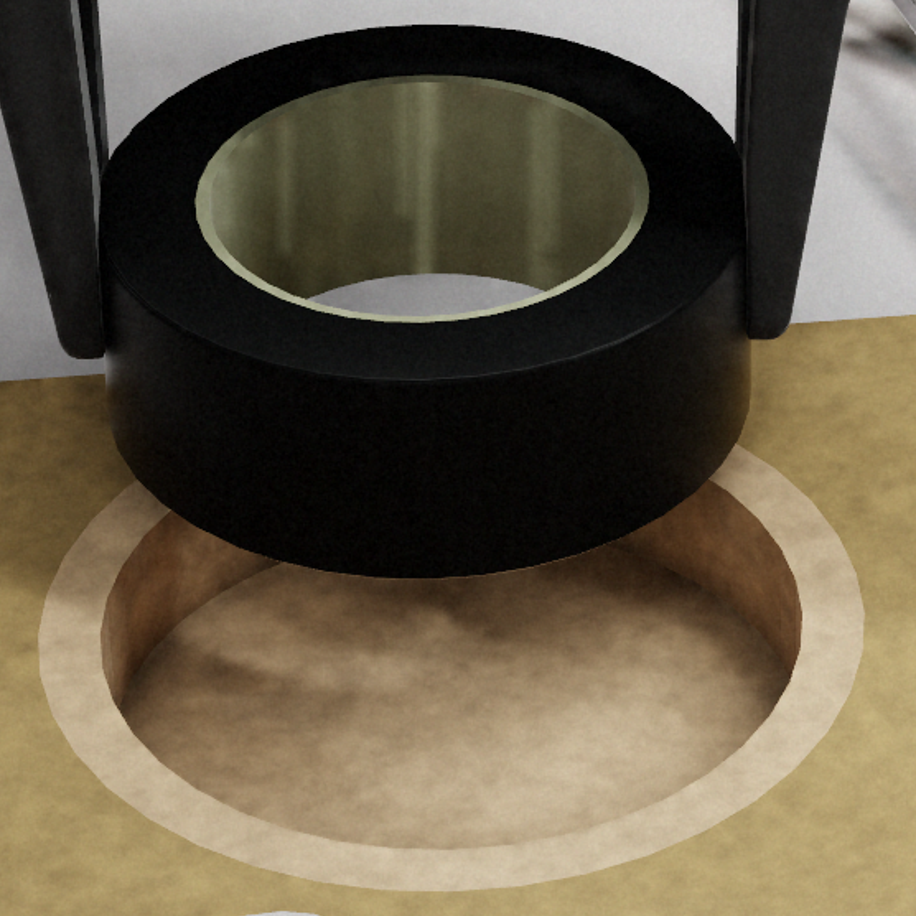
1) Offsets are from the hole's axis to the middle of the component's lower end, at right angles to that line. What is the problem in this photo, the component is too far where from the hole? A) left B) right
A
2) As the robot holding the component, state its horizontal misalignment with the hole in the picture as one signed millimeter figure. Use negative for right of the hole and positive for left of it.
+1 mm
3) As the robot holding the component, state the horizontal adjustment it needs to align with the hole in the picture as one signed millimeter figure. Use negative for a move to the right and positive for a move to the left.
-1 mm
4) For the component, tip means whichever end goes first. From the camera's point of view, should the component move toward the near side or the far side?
Toward the near side.
